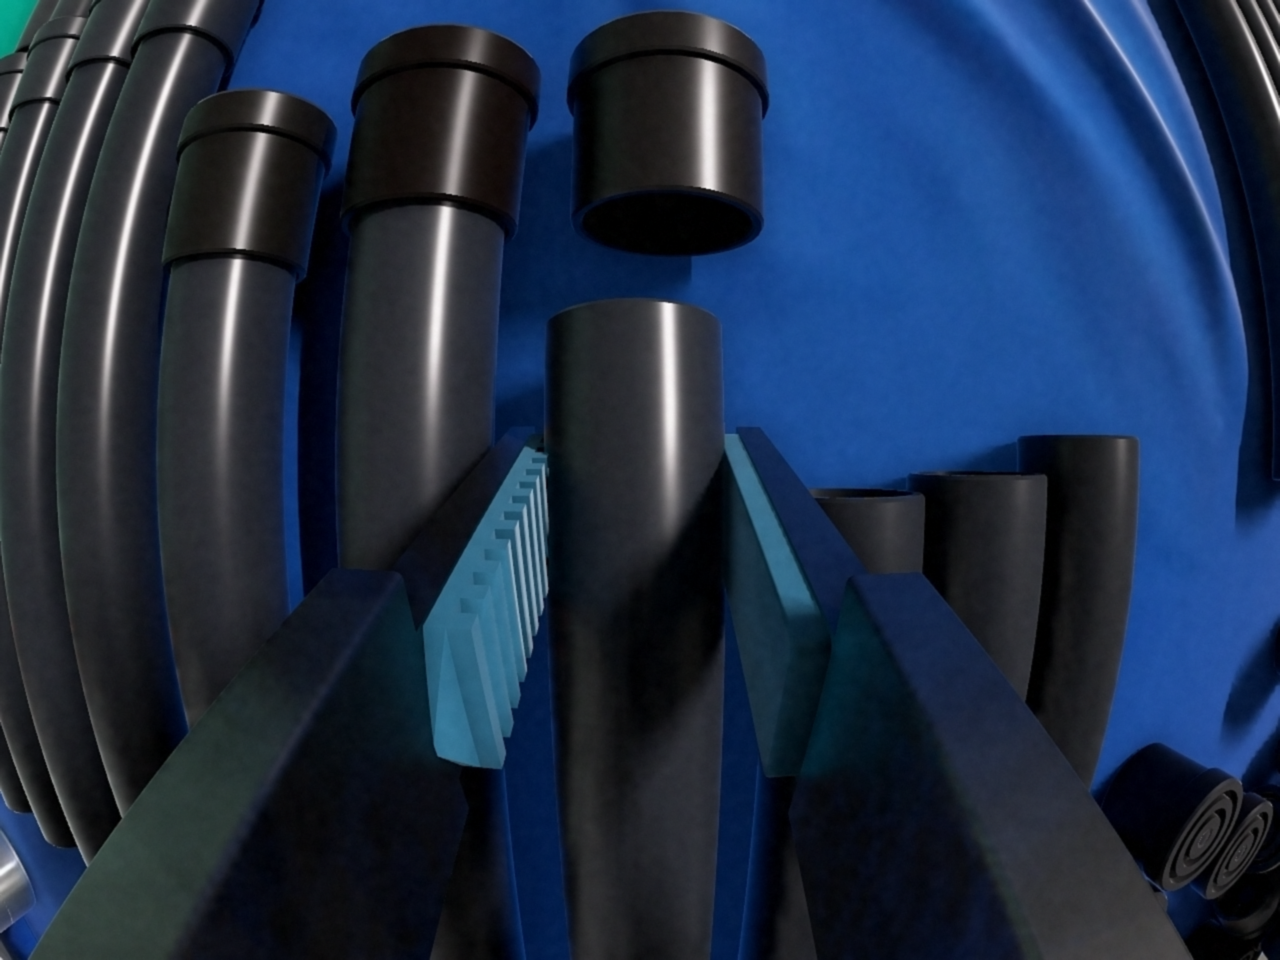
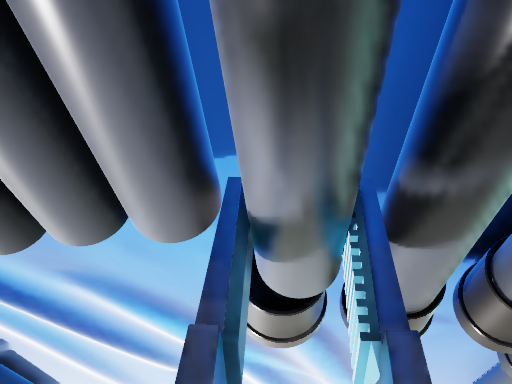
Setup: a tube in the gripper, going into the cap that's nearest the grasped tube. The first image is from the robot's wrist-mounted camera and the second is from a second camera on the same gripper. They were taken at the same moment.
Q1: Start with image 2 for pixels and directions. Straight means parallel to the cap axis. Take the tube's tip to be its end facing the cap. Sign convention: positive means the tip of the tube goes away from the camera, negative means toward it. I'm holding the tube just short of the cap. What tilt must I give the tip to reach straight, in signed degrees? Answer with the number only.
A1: -4
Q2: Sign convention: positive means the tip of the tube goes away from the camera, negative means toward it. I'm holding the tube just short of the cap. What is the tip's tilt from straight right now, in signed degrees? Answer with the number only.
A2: 4
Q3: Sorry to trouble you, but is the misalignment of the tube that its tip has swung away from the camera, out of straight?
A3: Yes
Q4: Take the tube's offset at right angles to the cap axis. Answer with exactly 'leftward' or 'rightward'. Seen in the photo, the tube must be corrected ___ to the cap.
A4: leftward
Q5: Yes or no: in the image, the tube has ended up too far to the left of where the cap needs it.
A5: No
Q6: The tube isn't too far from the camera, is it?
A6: No, it isn't.
